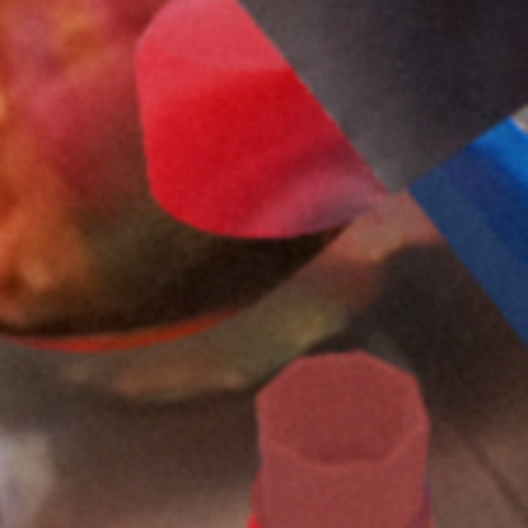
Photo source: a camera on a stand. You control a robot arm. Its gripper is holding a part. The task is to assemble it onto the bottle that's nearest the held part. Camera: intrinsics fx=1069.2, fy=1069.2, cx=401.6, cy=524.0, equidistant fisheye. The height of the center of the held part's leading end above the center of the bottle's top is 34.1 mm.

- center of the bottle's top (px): (341, 409)
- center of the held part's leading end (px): (273, 168)
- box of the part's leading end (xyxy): [149, 109, 397, 240]
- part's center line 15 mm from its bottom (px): (268, 54)
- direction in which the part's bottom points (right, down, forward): [-0.04, 0.62, 0.78]
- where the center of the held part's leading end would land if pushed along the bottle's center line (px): (282, 378)

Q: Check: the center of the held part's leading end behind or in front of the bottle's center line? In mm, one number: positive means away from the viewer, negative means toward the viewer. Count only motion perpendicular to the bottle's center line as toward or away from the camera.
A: 6.2

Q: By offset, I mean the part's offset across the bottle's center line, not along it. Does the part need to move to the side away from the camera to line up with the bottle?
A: No

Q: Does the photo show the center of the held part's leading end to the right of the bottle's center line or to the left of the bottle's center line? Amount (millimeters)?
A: left, 7.9 mm
